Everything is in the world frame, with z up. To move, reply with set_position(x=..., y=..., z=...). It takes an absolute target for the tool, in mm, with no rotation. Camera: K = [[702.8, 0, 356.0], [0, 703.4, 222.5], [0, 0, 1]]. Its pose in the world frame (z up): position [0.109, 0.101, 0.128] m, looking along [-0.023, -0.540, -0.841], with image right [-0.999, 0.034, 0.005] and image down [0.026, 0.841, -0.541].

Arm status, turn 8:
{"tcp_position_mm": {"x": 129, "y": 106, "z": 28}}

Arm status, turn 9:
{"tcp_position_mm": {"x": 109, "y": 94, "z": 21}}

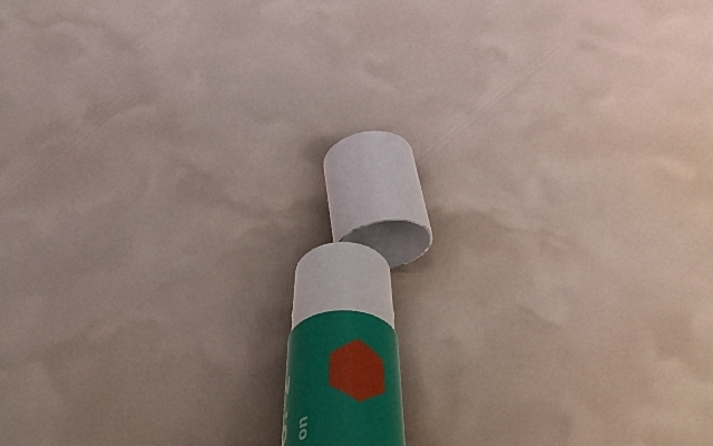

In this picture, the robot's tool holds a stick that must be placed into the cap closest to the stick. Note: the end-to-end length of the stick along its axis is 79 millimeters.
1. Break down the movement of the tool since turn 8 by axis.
{"x": -20, "y": -12, "z": -7}
